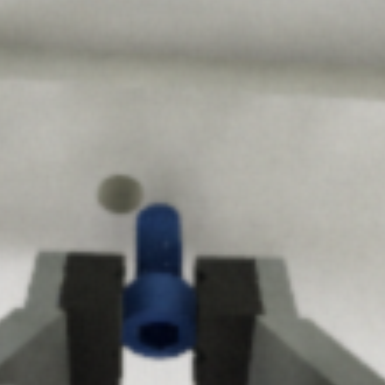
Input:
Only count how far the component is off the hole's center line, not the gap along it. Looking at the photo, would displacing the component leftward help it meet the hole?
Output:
Yes
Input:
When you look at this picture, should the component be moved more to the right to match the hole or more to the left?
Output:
left
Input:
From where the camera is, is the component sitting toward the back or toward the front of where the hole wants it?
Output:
back
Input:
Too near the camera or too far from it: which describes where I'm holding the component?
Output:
Too far from it.
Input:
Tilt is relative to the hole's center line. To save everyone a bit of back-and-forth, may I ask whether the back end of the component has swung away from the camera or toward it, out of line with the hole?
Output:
Away
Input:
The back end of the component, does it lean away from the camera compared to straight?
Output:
Yes
